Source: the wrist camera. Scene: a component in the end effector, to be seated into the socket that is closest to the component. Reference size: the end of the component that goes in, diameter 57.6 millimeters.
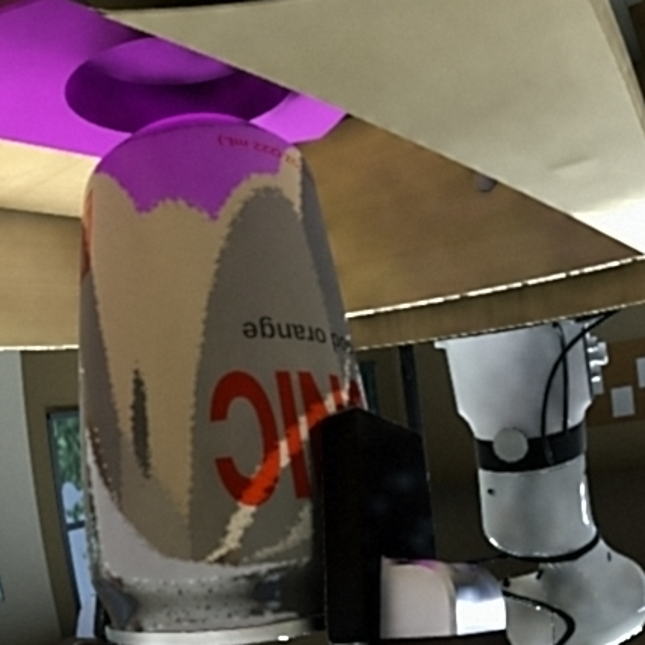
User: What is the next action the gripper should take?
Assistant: Swing the component's rear end 21.6° away from the camera, pivoting on its leading end. Shift the component 3.3 mm left and 8.2 mm toward the camera. Then push it straight in.
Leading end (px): (197, 175)
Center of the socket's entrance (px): (179, 93)
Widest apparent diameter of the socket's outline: 229 px
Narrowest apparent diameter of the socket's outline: 100 px
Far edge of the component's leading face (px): (200, 226)
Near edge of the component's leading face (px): (193, 110)
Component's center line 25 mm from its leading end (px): (205, 258)
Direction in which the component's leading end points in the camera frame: [-0.15, -0.80, 0.58]
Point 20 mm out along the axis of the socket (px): (183, 168)
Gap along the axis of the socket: 19.6 mm
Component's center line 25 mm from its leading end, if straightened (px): (205, 271)
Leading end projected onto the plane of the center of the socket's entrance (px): (192, 105)
